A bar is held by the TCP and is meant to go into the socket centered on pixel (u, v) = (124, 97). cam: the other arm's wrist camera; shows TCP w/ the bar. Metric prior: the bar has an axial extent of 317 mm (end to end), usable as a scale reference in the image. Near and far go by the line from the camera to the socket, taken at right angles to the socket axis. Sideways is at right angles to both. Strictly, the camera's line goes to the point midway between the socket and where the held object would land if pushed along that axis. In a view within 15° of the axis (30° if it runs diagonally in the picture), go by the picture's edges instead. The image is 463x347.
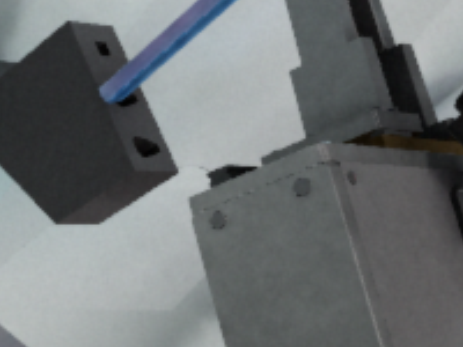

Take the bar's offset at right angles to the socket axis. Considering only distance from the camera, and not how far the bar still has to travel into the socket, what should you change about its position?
Move it farther from the camera
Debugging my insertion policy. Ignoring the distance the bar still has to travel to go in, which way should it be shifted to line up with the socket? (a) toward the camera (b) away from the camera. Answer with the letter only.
b
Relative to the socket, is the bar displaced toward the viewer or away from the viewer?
Toward the viewer
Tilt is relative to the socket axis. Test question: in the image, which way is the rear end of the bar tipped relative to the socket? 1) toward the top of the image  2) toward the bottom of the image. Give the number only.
1
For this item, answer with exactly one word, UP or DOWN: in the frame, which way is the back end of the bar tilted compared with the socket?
UP
